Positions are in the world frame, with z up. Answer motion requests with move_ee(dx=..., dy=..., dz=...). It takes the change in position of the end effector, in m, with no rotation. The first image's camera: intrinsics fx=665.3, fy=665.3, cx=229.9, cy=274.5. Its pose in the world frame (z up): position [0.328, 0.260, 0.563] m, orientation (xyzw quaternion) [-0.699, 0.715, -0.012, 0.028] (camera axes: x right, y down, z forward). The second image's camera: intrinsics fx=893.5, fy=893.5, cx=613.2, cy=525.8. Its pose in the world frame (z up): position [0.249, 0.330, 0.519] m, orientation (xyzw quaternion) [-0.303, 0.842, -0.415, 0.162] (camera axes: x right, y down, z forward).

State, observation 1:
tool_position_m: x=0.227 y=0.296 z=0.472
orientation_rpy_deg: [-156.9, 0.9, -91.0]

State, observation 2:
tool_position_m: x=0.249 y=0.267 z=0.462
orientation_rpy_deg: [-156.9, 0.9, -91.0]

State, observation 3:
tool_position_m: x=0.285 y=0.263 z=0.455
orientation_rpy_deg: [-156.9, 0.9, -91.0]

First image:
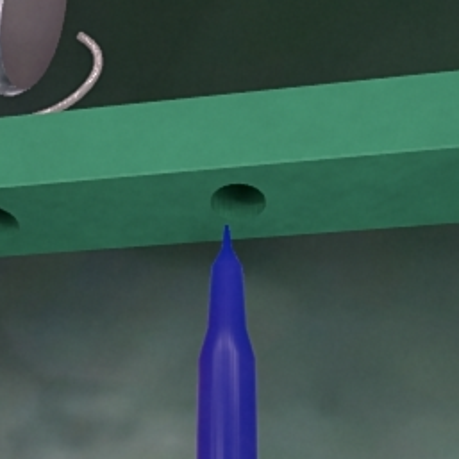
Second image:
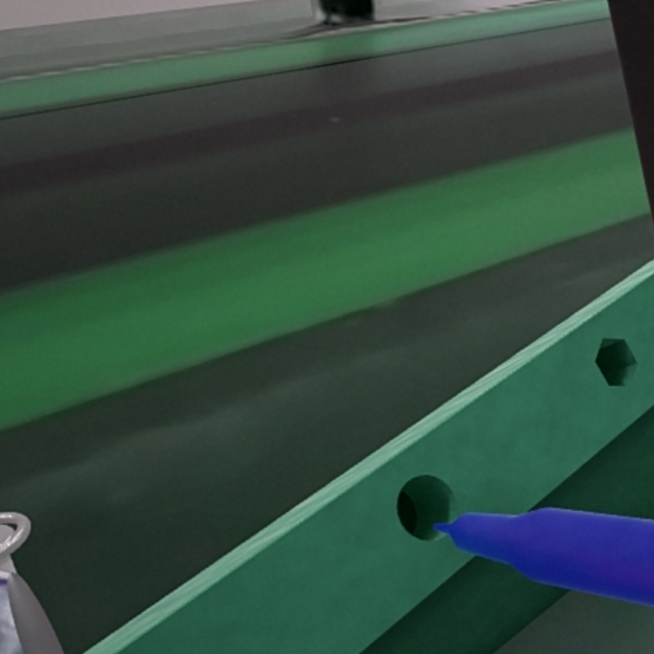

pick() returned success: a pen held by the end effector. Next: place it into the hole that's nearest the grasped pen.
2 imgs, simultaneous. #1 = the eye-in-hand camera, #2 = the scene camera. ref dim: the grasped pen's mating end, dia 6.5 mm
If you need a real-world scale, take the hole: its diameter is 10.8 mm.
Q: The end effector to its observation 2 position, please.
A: move_ee(dx=-0.036, dy=0.004, dz=0.007)
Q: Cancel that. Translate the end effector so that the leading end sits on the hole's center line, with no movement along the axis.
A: move_ee(dx=0.001, dy=-0.002, dz=0.002)
